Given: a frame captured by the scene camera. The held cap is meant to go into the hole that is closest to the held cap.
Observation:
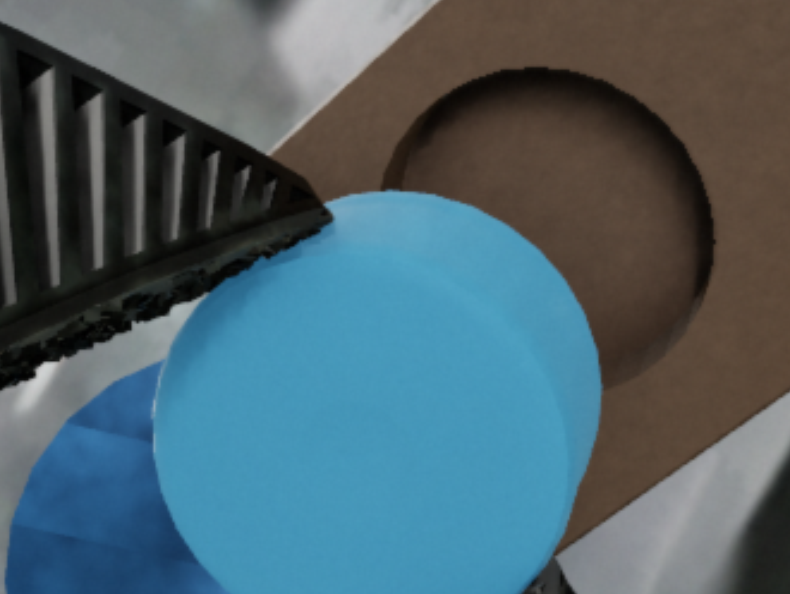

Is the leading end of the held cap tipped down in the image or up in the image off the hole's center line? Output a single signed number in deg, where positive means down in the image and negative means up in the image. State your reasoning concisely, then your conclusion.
Leading end at (403, 385)
10 mm back along its center line: (375, 429)
If it were straight, that would be at (366, 435)
The difference has a component of 5.7 px up in the image
At about 11.81 px/mm, that's 5.7 / 11.81 = 0.5 mm
Its back end leans asin(0.5 / 10) = 3° that way, so its leading end points down in the image
Final answer: 3
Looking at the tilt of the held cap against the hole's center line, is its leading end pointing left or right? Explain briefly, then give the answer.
Leading end at (403, 385)
10 mm back along its center line: (375, 429)
If it were straight, that would be at (366, 435)
The difference has a component of 9.1 px right
At about 12.43 px/mm, that's 9.1 / 12.43 = 0.7 mm
Its back end leans asin(0.7 / 10) = 4° that way, so its leading end points left
Final answer: left
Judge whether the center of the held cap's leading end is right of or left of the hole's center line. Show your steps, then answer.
Leading end at (403, 385), hole at (541, 238)
Gap along the axis ≈ 35.0 mm
Pushed straight in, it lands at (495, 260)
Its miss has a component of 46.8 px left
Scale that way ≈ 9.15 px/mm
Offset = 46.8 / 9.15 = 5.1 mm
Final answer: left
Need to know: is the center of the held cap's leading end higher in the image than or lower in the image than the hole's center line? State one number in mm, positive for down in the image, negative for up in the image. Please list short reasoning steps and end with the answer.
Leading end at (403, 385), hole at (541, 238)
Gap along the axis ≈ 35.0 mm
Pushed straight in, it lands at (495, 260)
Its miss has a component of 24.6 px down in the image
Scale that way ≈ 8.91 px/mm
Offset = 24.6 / 8.91 = 2.8 mm
Final answer: 2.8
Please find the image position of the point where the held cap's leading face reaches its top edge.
(398, 190)
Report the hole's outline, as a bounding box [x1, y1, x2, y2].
[377, 68, 713, 397]
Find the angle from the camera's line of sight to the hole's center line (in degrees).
20
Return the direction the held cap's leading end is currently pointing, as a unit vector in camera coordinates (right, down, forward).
[0.11, -0.26, 0.96]
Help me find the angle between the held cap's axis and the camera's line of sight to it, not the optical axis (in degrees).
24
